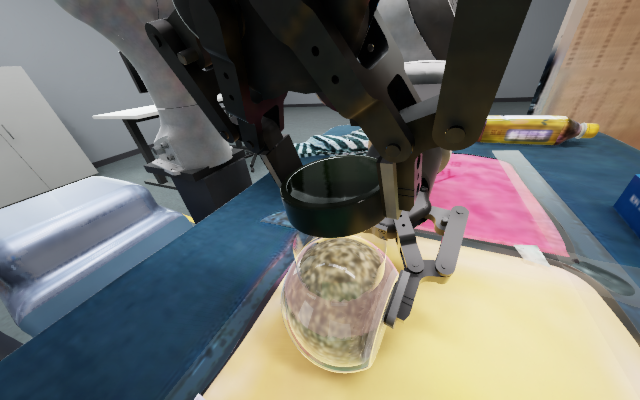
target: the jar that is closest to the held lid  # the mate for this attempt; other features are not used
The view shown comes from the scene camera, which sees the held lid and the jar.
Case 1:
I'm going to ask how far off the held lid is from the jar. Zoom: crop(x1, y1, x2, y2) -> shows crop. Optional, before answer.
crop(250, 140, 420, 310)
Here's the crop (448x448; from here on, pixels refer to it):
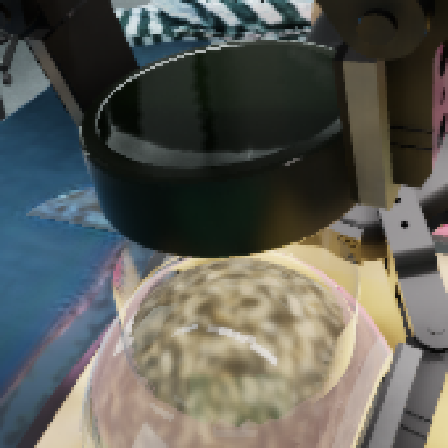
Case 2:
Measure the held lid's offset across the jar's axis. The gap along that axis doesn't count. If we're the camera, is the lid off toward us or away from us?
away from us
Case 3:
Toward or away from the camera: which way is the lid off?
Away from the camera
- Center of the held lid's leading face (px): (231, 163)
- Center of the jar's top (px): (235, 298)
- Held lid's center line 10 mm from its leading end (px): (225, 127)
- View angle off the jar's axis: 43°
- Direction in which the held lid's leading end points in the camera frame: [0.19, 0.83, 0.53]
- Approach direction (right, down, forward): [0.09, 0.84, 0.54]
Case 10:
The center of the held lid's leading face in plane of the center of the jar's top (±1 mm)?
No
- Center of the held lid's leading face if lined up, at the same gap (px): (229, 188)
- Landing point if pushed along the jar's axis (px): (236, 271)
